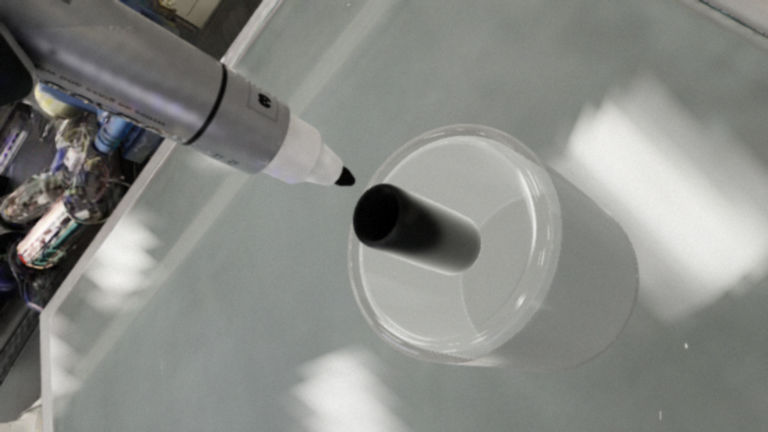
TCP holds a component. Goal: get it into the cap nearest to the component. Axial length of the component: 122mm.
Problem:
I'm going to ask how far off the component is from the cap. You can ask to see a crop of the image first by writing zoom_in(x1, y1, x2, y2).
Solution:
zoom_in(260, 100, 460, 300)
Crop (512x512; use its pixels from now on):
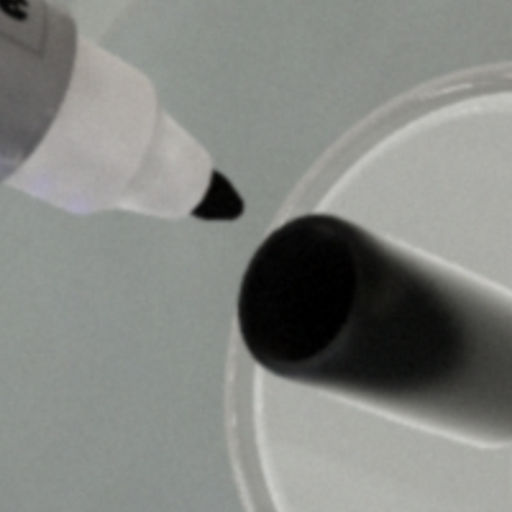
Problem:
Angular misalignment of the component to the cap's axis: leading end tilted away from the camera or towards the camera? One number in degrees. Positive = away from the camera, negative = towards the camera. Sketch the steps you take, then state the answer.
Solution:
If it were straight, the component would be seen about 46° from end-on
It's seen about 52° from end-on
Its tail end leans 52 - 46 = 6° away from the camera, so its leading end points towards the camera
Answer: -6
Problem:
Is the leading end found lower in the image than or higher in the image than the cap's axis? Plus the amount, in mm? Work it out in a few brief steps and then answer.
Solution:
Leading end at (239, 211), cap at (298, 292)
Gap along the axis ≈ 11.6 mm
Pushed straight in, it lands at (321, 247)
Its miss has a component of 50.1 px up in the image
Scale that way ≈ 10.6 px/mm
Offset = 50.1 / 10.6 = 4.7 mm
Answer: 4.7 mm higher
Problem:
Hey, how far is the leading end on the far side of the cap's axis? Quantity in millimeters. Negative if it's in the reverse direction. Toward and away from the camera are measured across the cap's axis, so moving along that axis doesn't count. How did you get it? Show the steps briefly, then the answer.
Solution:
Leading end at (239, 211), cap at (298, 292)
Gap along the axis ≈ 11.6 mm
Pushed straight in, it lands at (321, 247)
Its miss has a component of 2.8 px towards the camera
Scale that way ≈ 7.83 px/mm
Offset = 2.8 / 7.83 = 0.4 mm
Answer: -0.4
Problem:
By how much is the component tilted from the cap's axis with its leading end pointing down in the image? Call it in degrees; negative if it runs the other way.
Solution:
3
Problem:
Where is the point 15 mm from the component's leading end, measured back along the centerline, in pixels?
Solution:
(106, 142)
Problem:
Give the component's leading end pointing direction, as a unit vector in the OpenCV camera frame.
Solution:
[0.66, 0.32, 0.68]
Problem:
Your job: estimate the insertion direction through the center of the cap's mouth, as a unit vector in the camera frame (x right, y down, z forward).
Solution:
[0.62, 0.25, 0.75]
